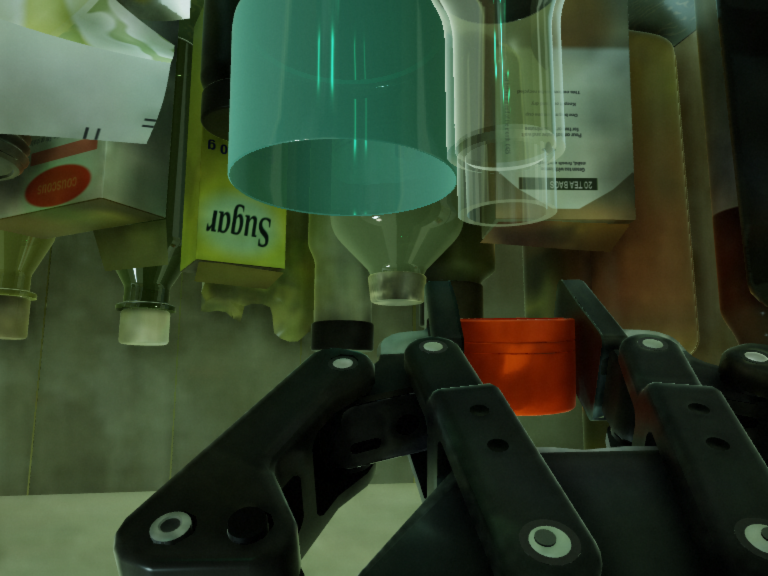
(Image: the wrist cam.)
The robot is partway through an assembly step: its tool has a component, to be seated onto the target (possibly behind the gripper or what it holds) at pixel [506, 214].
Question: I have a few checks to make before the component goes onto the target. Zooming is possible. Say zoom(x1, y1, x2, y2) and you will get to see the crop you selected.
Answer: zoom(330, 140, 700, 510)
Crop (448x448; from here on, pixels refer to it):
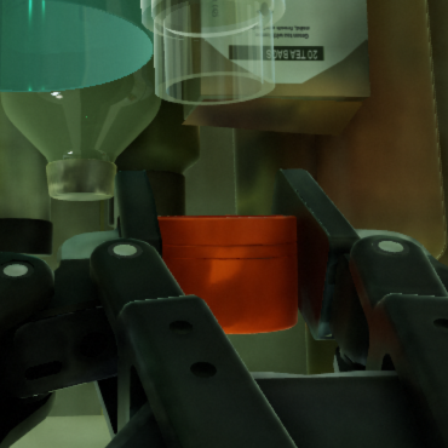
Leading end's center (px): [219, 216]
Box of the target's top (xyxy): [154, 71, 274, 104]
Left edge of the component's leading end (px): [145, 217]
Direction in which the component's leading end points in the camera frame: [-0.01, -1.00, 0.04]
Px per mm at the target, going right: 4.6
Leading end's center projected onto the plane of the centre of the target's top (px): [215, 89]
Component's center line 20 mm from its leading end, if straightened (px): [221, 311]

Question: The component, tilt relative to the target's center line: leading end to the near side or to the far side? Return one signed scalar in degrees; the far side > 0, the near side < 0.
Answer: -7

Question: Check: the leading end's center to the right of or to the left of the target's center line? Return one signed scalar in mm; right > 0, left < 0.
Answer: 0.3

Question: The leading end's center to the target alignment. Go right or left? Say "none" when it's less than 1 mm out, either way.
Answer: none
